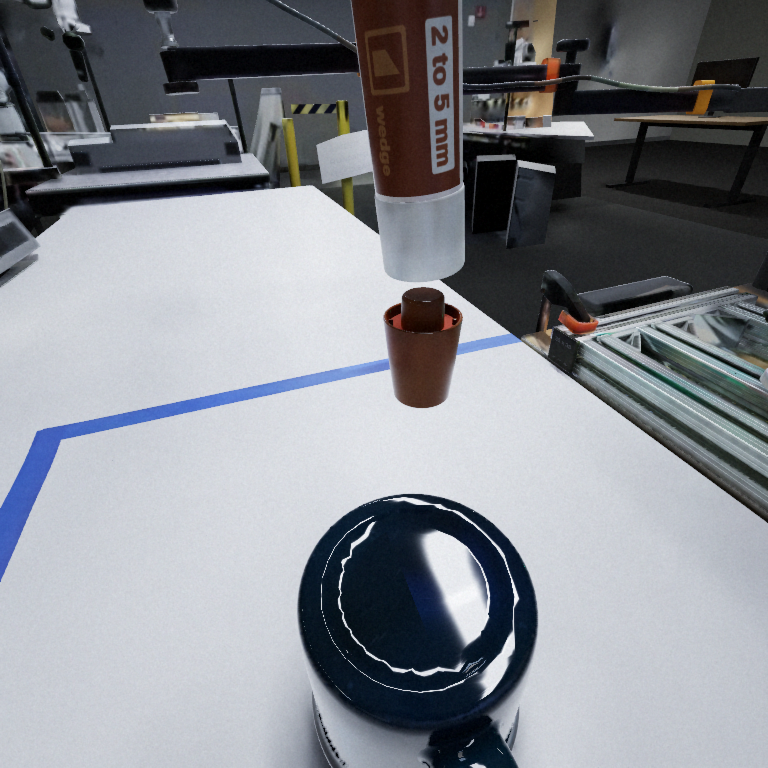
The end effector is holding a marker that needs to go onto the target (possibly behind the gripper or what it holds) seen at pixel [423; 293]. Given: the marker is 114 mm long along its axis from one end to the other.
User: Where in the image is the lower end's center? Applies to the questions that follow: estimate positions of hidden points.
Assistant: (423, 264)
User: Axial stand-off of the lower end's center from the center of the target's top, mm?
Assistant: 7 mm
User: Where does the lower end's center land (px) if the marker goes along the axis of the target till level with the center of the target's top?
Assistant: (423, 294)
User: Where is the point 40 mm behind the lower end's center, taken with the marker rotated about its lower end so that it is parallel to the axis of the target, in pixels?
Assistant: (428, 30)
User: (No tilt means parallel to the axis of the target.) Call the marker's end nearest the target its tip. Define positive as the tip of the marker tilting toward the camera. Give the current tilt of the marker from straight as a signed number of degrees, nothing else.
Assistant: -5.3
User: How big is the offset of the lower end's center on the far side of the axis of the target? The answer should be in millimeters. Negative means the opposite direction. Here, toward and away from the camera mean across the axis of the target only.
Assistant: 0
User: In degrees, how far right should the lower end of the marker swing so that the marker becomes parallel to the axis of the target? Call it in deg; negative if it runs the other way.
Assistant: -4.8
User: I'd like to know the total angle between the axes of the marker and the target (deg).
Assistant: 7.1 degrees
